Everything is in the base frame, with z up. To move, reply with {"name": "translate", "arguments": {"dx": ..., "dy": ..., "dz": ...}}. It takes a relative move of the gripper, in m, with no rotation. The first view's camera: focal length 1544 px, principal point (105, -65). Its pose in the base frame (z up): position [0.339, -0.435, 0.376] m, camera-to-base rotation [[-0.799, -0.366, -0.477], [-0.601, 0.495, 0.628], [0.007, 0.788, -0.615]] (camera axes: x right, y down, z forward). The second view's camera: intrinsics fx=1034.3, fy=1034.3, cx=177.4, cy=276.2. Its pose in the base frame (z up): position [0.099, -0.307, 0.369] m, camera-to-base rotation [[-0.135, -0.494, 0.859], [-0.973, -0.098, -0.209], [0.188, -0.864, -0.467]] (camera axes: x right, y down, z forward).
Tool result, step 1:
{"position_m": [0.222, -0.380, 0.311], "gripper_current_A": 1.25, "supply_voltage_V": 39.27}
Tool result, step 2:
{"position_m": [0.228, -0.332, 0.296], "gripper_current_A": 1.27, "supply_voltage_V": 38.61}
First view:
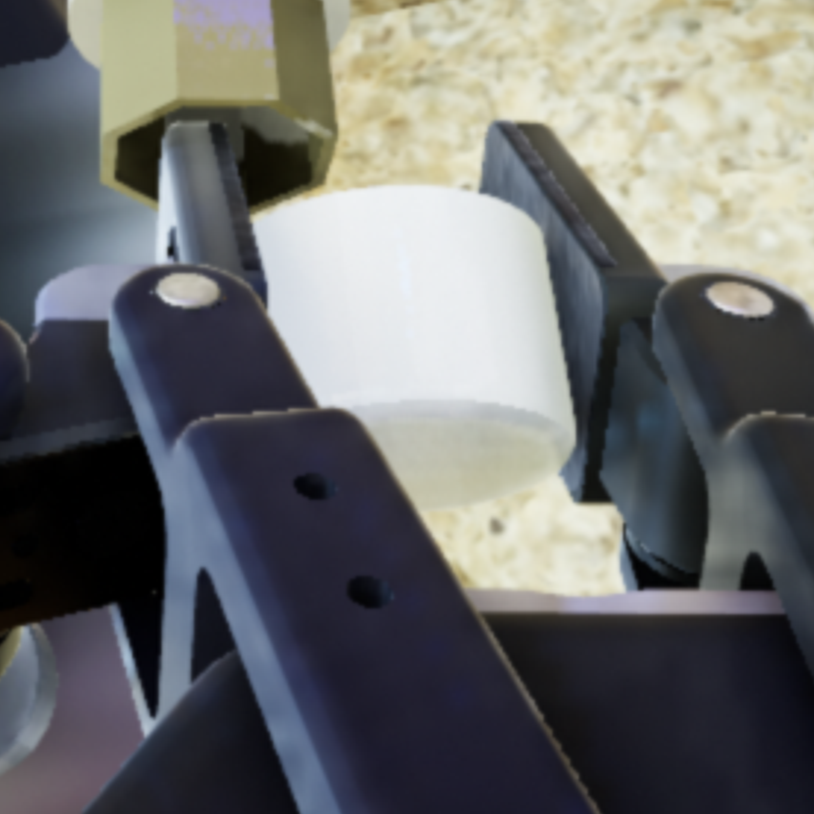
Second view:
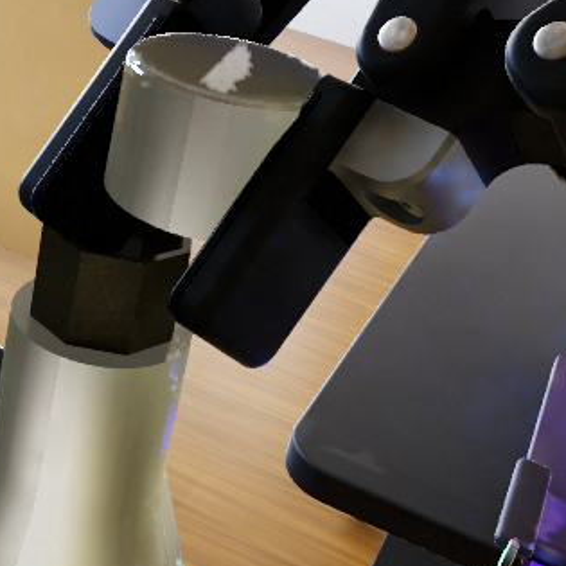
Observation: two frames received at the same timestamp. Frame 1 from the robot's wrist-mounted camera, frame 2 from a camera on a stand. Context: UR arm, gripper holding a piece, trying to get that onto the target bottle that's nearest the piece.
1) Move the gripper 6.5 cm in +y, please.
{"name": "translate", "arguments": {"dx": 0.000, "dy": 0.065, "dz": 0.000}}
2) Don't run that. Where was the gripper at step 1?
[0.222, -0.380, 0.311]
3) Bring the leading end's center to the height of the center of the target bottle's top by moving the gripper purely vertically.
{"name": "translate", "arguments": {"dx": 0.000, "dy": 0.000, "dz": -0.012}}
